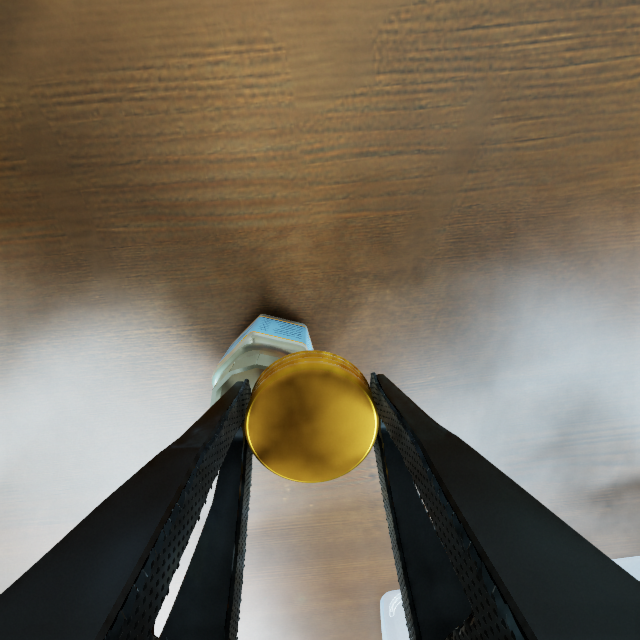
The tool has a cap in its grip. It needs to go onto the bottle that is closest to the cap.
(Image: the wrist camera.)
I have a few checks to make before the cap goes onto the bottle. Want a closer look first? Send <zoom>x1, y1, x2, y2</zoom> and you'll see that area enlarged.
<zoom>90, 230, 440, 580</zoom>
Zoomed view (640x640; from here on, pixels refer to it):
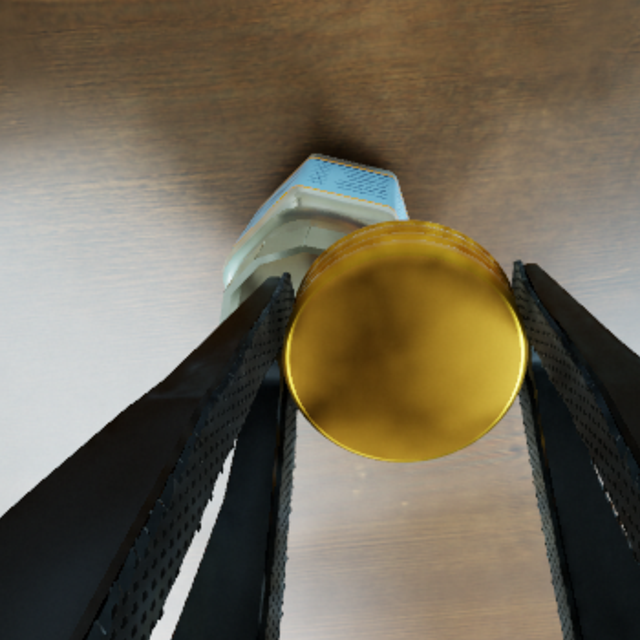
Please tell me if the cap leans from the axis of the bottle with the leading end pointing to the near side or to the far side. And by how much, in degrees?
far side, 4°
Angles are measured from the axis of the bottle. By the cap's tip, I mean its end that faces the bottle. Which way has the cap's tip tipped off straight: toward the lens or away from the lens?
Away from the lens, by 4°.
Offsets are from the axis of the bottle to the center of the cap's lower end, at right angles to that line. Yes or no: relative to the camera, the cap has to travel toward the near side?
No
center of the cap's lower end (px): (405, 324)
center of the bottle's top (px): (311, 328)
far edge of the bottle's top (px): (304, 402)
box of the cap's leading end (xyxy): [292, 218, 517, 421]
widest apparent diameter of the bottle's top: 184 px
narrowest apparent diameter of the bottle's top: 154 px
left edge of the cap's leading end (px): (292, 312)
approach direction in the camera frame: [-0.03, -0.31, 0.95]
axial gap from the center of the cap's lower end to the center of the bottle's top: 4.3 mm
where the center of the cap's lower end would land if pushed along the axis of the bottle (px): (405, 311)
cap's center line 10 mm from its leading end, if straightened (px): (406, 361)
